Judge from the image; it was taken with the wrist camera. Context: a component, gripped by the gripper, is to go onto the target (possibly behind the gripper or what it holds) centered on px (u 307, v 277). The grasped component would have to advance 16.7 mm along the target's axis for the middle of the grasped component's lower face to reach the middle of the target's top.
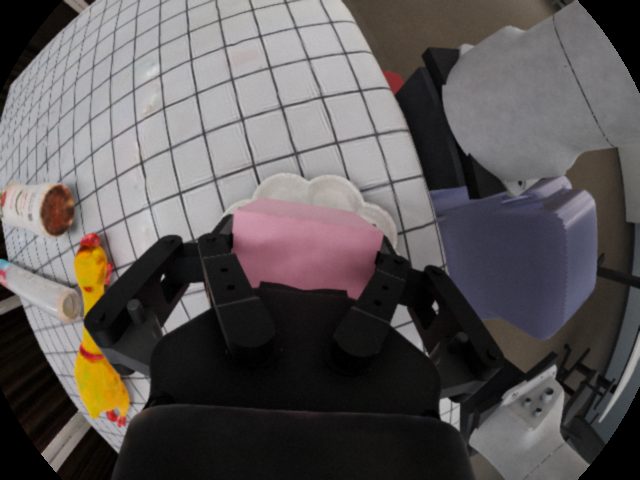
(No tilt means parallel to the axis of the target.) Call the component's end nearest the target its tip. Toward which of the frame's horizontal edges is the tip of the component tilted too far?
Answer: Toward the top edge
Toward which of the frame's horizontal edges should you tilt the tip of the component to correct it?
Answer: Toward the bottom edge
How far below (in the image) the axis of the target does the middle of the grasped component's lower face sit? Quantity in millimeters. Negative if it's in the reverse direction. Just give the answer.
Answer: -27
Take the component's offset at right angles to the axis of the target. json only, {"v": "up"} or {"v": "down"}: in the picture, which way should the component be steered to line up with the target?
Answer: {"v": "down"}
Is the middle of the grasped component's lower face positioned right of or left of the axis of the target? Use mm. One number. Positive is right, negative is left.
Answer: -6
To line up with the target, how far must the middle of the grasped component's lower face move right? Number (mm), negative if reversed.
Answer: 6
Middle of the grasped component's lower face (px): (300, 249)
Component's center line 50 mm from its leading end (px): (299, 274)
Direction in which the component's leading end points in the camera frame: [-0.06, -0.25, 0.97]
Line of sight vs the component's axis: 17°
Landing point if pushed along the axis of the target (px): (300, 245)
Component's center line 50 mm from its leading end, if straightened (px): (299, 264)
